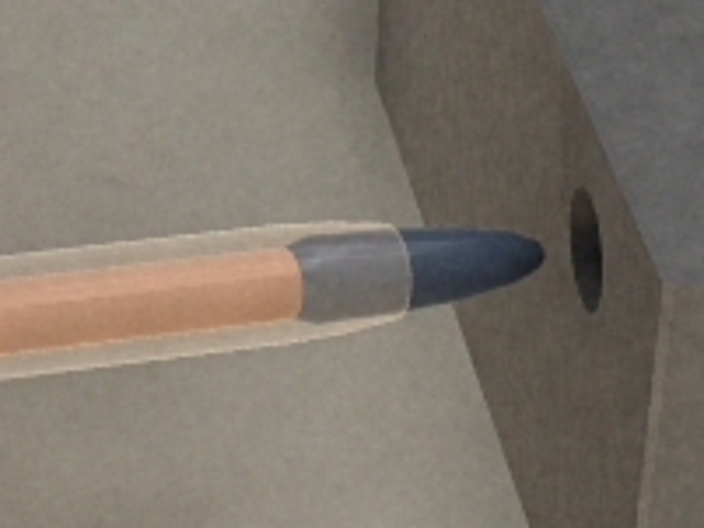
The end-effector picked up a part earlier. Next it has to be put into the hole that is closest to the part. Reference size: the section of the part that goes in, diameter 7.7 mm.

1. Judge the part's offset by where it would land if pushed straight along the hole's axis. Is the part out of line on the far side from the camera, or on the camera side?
On the far side from the camera, 3.0 mm.
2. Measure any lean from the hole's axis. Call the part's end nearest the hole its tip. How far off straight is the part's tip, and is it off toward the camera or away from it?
14°, away from the camera
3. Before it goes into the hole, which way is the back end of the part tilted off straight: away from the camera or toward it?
The back end is tilted 14° toward the camera.
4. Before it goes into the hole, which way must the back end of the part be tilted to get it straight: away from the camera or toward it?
The back end must be tilted 14° away from the camera.
